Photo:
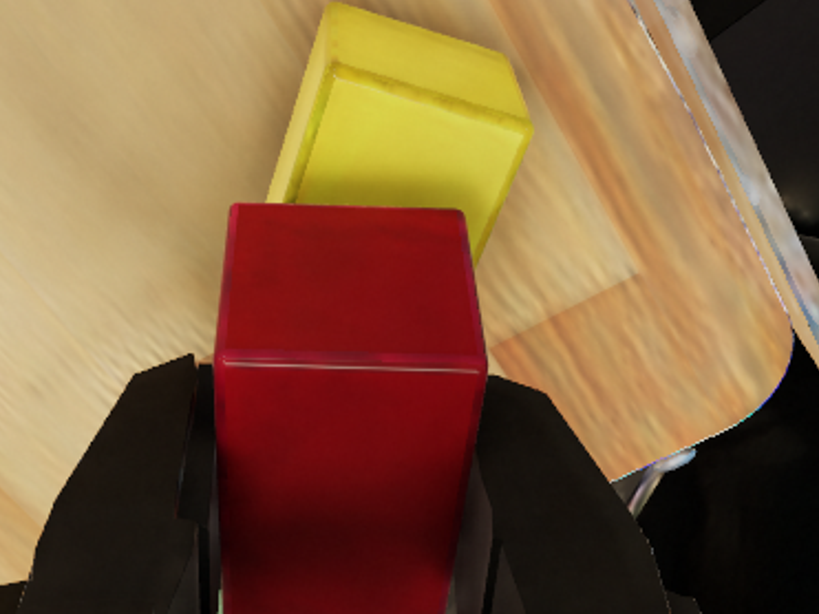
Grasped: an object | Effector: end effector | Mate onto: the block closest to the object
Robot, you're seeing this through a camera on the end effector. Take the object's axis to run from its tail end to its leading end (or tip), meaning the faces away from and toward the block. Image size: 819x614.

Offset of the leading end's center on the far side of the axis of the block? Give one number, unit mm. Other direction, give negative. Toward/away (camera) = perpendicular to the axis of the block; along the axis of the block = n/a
9.9
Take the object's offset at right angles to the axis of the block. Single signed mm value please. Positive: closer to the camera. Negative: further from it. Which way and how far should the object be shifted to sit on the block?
9.9
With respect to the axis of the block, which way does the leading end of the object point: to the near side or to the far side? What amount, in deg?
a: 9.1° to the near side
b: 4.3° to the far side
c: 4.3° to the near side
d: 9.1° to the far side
a
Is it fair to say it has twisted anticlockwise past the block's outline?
Yes
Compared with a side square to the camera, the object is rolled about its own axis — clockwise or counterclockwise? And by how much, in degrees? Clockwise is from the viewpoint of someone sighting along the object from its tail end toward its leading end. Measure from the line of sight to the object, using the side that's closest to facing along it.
clockwise, 3.0°
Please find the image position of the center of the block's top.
(362, 290)
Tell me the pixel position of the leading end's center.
(337, 377)
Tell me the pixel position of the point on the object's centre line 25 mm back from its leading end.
(339, 514)
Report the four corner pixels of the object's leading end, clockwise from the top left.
(228, 196), (466, 203), (422, 518), (235, 514)
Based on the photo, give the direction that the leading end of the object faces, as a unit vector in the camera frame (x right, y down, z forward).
[-0.01, -0.66, 0.75]
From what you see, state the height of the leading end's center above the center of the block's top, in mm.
7.2 mm
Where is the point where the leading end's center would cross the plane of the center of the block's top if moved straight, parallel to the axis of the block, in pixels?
(336, 349)
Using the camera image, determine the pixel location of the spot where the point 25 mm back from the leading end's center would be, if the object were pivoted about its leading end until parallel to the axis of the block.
(338, 491)
